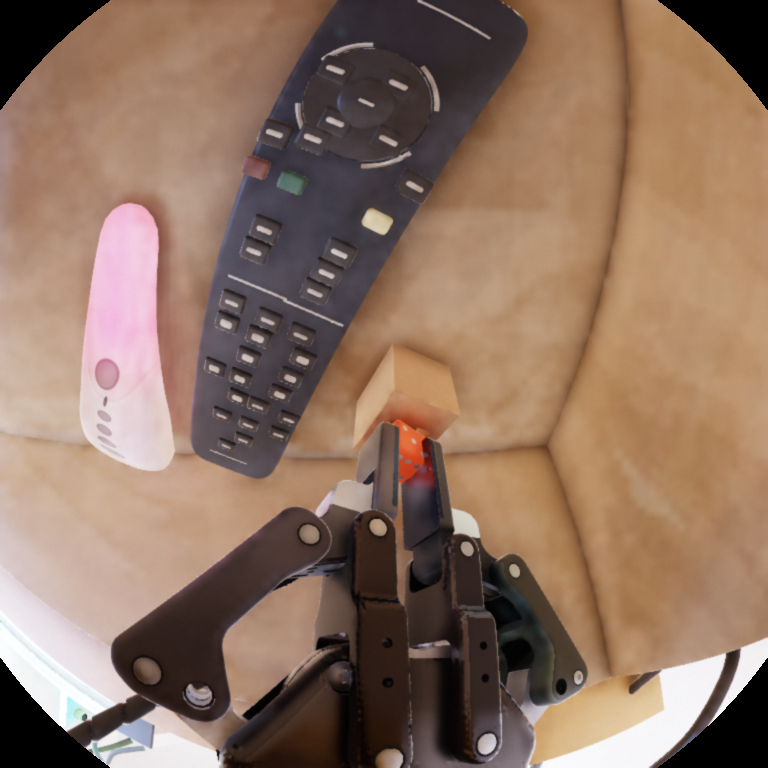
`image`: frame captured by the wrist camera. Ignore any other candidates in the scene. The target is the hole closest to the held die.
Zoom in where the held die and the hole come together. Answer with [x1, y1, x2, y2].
[350, 390, 450, 490]
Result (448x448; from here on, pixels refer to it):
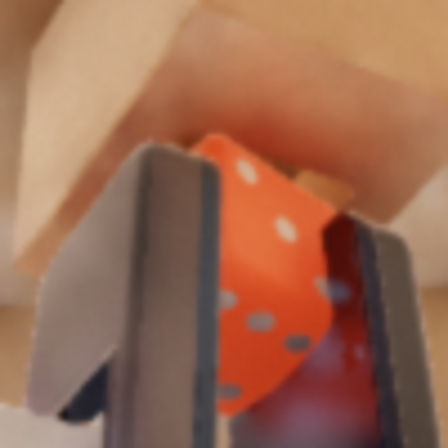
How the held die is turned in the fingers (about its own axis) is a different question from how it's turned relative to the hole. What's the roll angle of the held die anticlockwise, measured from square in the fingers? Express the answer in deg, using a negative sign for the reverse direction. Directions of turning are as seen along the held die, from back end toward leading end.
-13
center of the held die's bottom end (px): (219, 214)
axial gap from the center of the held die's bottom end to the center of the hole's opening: 1.2 mm
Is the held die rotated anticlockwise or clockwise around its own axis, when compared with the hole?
clockwise
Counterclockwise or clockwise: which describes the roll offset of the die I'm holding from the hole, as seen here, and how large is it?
Clockwise, 14°.
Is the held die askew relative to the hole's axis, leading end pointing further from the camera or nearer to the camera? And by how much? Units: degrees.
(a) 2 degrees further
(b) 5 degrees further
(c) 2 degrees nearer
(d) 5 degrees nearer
b
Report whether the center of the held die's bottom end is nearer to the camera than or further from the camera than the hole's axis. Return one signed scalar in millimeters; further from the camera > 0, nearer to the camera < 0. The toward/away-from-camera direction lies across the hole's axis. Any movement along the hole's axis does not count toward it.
-2.0
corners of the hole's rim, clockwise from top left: (181, 127), (359, 188), (261, 297), (92, 245)
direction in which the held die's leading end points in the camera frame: [0.01, -0.58, 0.82]
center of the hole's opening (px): (223, 218)
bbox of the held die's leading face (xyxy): [97, 122, 342, 295]
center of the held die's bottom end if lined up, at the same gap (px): (224, 228)
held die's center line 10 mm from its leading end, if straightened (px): (222, 305)
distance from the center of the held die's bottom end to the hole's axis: 2.0 mm
